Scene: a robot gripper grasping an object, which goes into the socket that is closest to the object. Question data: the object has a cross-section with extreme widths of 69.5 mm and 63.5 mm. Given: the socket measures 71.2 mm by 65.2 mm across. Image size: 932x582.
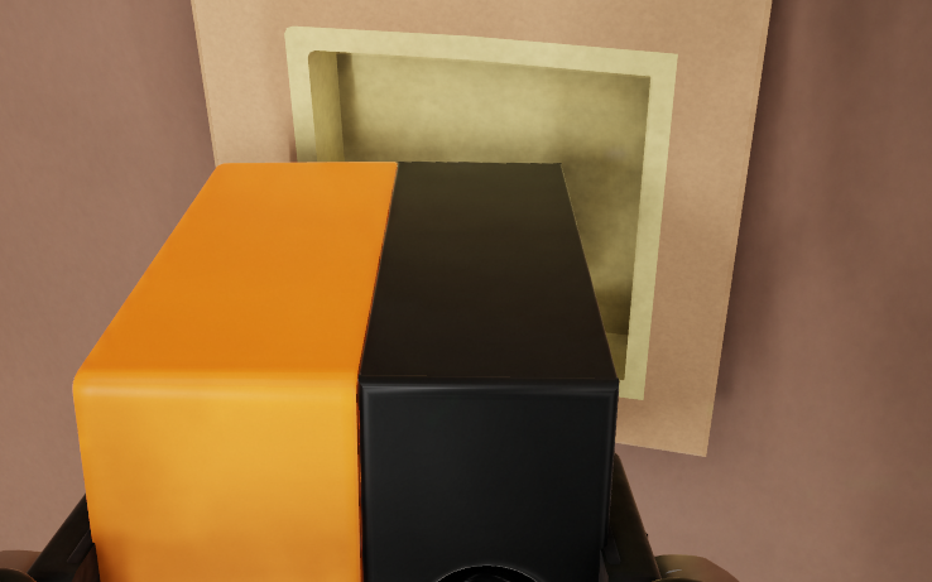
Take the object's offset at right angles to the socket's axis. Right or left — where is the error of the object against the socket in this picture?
Left
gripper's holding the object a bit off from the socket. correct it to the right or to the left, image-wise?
to the right
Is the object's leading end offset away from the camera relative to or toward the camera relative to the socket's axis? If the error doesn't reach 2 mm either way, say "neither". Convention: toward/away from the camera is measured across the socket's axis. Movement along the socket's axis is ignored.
away
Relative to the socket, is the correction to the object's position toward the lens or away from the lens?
Toward the lens
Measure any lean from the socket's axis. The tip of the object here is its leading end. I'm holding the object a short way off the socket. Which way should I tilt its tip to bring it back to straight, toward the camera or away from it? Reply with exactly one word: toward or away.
toward
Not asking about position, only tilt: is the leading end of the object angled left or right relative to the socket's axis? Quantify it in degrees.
left, 8°
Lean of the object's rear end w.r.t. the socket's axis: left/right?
right
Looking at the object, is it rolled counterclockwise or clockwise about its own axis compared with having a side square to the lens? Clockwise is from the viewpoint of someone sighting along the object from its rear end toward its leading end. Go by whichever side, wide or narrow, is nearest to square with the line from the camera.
counterclockwise
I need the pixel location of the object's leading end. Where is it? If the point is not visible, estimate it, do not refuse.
(391, 325)
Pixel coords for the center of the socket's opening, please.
(473, 222)
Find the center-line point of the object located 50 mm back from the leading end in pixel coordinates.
(369, 481)
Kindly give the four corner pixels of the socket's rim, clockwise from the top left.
(306, 46), (650, 74), (624, 381), (333, 339)
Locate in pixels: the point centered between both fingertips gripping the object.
(371, 493)
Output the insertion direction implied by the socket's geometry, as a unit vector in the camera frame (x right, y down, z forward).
[0.24, -0.49, 0.84]
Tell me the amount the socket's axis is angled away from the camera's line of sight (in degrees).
35°
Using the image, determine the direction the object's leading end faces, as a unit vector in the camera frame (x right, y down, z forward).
[0.01, -0.34, 0.94]
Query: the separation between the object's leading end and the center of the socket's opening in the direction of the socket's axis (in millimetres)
18.7 mm
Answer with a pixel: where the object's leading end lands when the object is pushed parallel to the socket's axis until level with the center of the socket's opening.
(417, 271)
